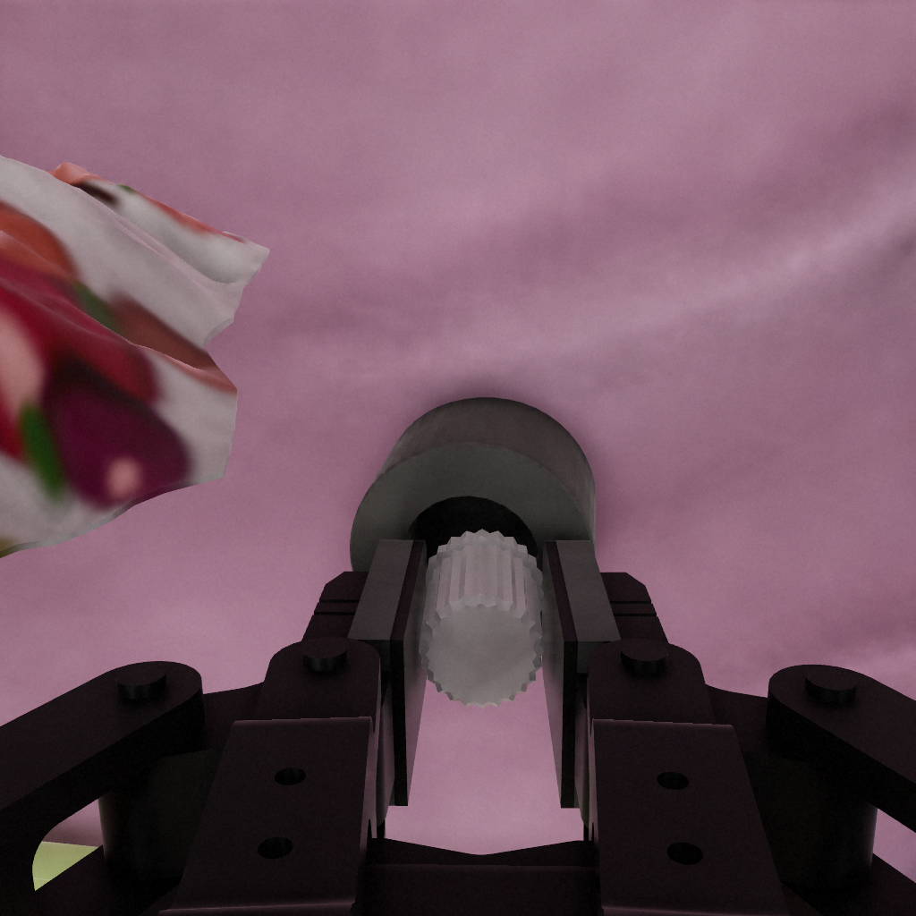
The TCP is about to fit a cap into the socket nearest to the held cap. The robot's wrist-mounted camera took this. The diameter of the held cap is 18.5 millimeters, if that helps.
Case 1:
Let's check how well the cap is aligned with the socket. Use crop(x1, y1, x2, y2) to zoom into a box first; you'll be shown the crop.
crop(360, 370, 680, 690)
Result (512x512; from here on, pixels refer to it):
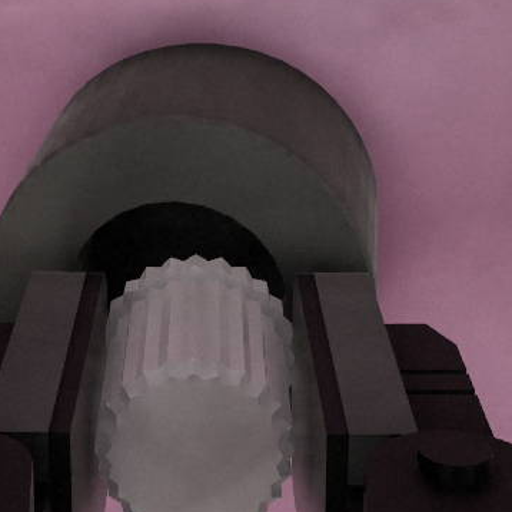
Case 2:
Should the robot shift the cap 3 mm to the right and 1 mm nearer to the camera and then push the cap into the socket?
No. That move goes the wrong way. Swing the cap's rear end 5 degrees to the left and 5 degrees further from the camera, pivoting on its leading end. Move the cap 3 mm to the left and 1 mm nearer to the camera. Then push it straight in.
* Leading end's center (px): x=196, y=347
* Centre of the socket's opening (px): x=176, y=305
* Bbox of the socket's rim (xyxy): [67, 201, 288, 404]
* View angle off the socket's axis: 26 degrees
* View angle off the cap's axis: 22 degrees
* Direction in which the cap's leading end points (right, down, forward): [0.03, -0.26, 0.96]
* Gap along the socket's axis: 5 mm
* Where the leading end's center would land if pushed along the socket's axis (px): x=201, y=325
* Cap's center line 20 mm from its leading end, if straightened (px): x=170, y=453
